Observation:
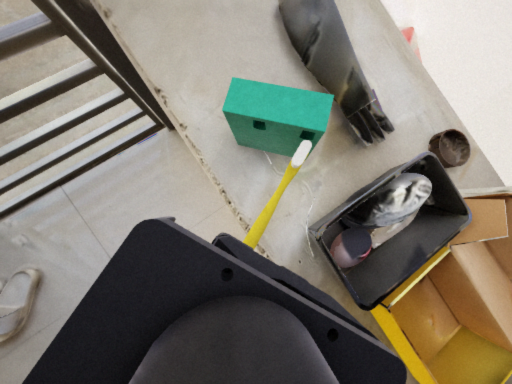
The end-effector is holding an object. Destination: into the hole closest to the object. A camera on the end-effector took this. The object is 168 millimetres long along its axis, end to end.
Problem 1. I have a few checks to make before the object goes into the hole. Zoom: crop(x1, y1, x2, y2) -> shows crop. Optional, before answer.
crop(250, 100, 350, 200)
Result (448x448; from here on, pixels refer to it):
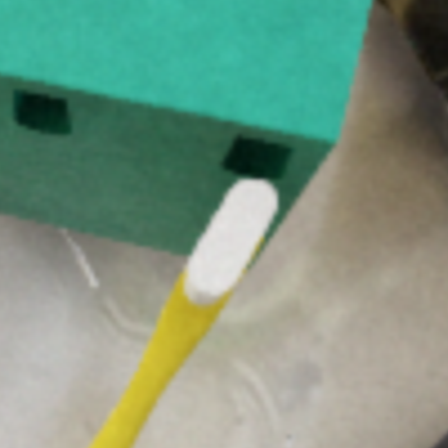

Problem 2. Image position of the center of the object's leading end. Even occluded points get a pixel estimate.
(256, 196)

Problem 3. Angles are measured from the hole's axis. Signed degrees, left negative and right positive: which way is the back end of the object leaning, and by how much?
-14.2°

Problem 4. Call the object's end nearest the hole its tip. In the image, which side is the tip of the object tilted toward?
Right

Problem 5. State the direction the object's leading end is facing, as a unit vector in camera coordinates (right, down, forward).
[0.52, -0.84, 0.19]

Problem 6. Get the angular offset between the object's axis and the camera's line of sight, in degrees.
55.7

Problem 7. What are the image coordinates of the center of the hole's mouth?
(257, 160)

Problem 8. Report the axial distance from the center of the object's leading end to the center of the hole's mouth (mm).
7.6

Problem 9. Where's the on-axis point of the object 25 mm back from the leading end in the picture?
(205, 284)

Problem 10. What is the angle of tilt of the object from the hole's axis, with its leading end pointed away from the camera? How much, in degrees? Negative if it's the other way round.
8.7

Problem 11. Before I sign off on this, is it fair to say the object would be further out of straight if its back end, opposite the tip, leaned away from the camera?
No
